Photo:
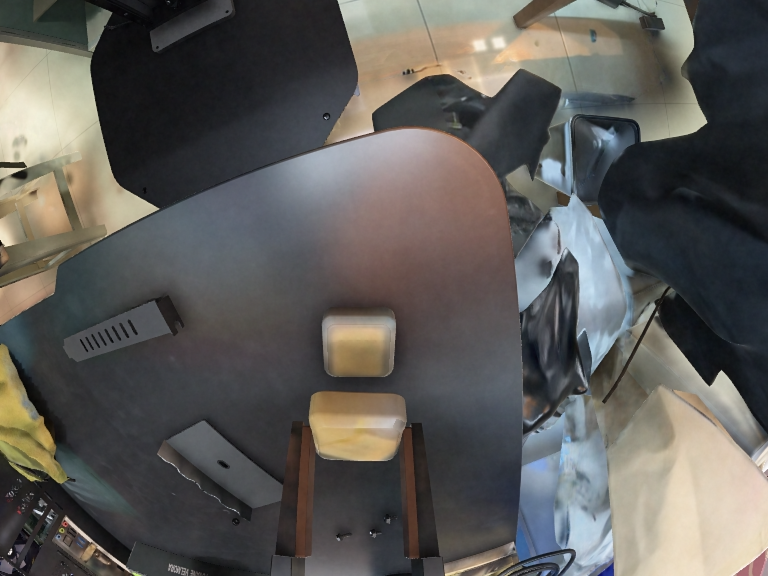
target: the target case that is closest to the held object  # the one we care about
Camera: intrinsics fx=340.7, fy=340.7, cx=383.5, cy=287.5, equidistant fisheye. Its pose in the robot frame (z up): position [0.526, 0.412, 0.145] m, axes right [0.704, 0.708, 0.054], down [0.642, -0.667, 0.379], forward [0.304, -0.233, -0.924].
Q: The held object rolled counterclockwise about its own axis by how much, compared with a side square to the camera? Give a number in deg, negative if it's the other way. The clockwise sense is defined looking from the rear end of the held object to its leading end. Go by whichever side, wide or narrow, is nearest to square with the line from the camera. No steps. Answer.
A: -1
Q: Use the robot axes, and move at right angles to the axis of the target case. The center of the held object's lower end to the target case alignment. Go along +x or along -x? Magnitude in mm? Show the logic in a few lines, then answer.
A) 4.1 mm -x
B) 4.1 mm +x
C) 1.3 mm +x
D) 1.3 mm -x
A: Move right ≈ 0.2 mm, along [0.74, 0.67, 0.00]
Move to the far side ≈ -6.4 mm, along [0.67, -0.74, 0.00]
x: 0.2 × 0.74 + -6.4 × 0.67 = -4.1 mm
Answer: A
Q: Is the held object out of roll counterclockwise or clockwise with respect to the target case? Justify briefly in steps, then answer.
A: Across its leading end, its midline runs from (313, 413) to (400, 415)
Matched to the target case, that would run from (313, 414) to (400, 415)
So it's rolled about 2° clockwise
Answer: Clockwise
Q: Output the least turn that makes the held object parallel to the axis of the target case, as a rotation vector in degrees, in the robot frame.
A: [-12, -11, 0]
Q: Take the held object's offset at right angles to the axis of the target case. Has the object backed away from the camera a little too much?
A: Yes
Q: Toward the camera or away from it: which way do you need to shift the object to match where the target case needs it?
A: Toward
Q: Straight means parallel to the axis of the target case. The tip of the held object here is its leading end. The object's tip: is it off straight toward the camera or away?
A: Toward, by 16°.
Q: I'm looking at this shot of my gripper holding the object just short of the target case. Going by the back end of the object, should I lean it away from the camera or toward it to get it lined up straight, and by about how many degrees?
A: Toward the camera, 16°
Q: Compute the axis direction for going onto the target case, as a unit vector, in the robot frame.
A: [0.00, 0.00, -1.00]
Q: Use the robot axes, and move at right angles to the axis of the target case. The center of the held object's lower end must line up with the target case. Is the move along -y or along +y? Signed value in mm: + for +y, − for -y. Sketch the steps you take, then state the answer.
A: Move right ≈ 0.2 mm, along [0.74, 0.67, 0.00]
Move to the far side ≈ -6.4 mm, along [0.67, -0.74, 0.00]
y: 0.2 × 0.67 + -6.4 × -0.74 = 4.9 mm
Answer: 4.9
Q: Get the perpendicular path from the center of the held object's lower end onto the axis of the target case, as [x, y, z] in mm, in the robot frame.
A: [-4.1, 4.9, 0.0]
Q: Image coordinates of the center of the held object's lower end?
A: (357, 415)
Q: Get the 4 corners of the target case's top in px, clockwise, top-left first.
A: (324, 322), (393, 323), (389, 378), (327, 377)
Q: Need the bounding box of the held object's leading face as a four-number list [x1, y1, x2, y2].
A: [310, 388, 406, 435]
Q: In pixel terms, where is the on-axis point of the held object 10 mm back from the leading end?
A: (356, 438)
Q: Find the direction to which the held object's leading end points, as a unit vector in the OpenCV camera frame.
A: [-0.04, -0.62, 0.78]
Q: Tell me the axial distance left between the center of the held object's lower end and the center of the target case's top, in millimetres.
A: 35.0 mm
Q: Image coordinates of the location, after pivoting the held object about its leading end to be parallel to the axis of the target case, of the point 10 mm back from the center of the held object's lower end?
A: (356, 434)
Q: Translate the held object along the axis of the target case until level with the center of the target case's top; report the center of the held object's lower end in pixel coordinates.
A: (358, 363)
